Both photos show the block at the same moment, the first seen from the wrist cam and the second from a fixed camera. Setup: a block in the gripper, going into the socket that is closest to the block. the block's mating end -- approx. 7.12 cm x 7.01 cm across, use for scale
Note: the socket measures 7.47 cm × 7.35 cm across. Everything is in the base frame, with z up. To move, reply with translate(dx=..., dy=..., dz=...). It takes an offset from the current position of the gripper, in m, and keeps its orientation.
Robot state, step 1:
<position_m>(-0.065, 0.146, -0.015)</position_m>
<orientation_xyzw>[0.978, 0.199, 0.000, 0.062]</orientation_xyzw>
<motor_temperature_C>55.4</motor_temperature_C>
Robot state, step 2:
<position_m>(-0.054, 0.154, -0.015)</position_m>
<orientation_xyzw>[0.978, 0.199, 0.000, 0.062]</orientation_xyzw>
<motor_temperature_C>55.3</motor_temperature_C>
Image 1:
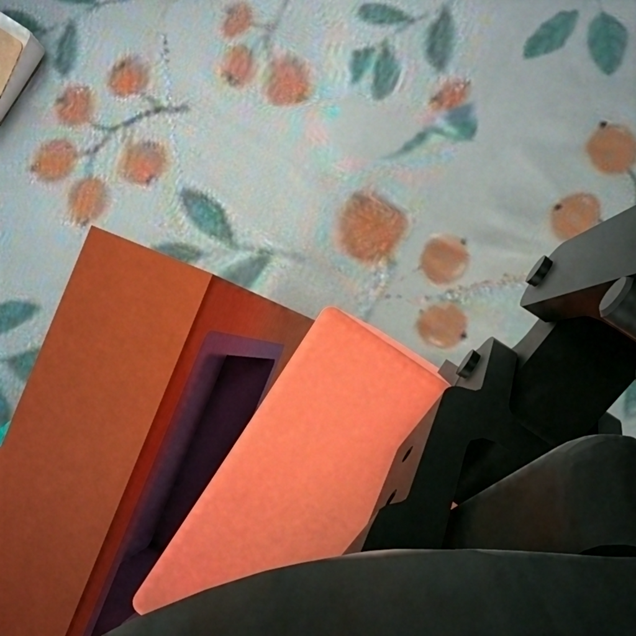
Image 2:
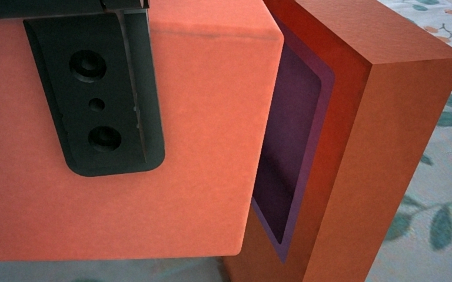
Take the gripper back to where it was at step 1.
translate(dx=-0.011, dy=-0.008, dz=0.000)
